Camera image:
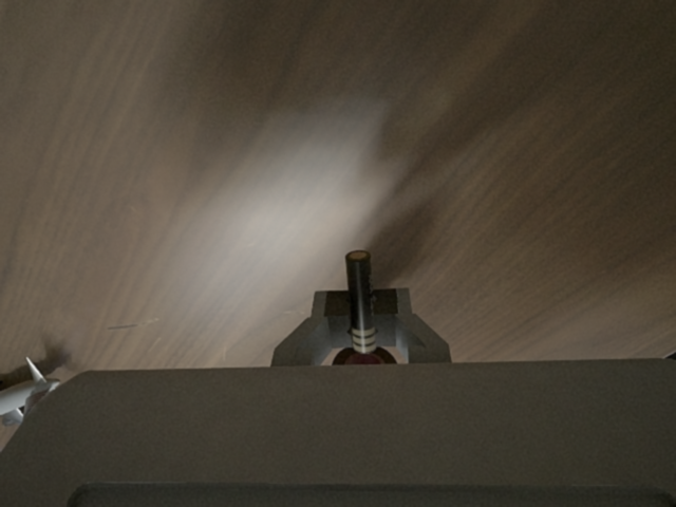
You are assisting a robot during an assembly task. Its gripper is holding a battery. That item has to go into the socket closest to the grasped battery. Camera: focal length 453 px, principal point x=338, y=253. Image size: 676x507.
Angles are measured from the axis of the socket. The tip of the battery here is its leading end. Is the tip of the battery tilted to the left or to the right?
The tip is tilted to the right.

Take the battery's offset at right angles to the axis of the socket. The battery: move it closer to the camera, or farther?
Closer

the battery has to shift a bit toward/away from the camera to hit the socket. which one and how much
toward, 4 mm

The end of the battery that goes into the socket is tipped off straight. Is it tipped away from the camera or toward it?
toward

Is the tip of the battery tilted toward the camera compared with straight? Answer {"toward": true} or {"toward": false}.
{"toward": true}

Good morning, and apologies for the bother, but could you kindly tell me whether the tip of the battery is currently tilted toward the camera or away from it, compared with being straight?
Toward
